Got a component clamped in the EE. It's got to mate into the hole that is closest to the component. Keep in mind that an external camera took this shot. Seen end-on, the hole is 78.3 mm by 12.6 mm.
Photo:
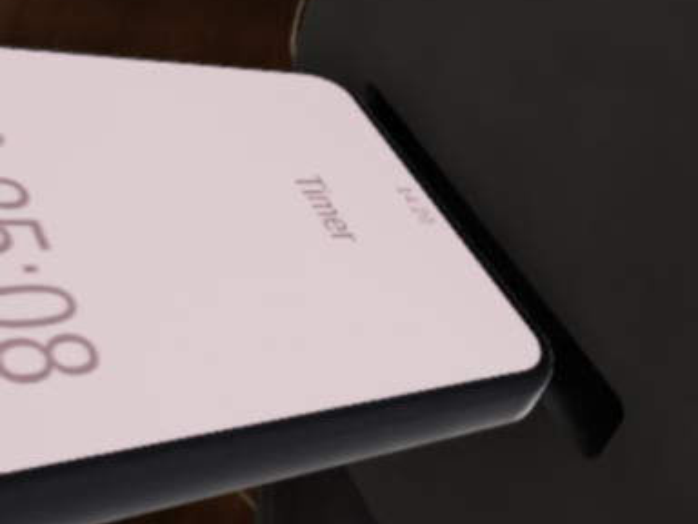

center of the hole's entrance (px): [468, 252]
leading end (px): [438, 226]
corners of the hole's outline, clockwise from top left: [367, 75], [629, 410], [591, 467], [348, 134]
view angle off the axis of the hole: 54 degrees
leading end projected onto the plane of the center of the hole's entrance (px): [445, 226]
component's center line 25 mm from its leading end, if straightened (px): [293, 240]
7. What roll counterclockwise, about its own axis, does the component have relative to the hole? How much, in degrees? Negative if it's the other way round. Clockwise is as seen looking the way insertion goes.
1
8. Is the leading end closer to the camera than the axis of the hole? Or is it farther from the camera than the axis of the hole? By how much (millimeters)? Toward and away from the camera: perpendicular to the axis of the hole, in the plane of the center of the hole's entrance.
5.3 mm farther
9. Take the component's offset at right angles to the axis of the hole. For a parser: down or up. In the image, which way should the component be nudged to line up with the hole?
down
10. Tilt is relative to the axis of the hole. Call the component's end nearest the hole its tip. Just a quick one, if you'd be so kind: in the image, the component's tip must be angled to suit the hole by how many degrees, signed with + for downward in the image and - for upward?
-2°
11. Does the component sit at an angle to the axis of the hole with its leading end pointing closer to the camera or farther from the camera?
farther
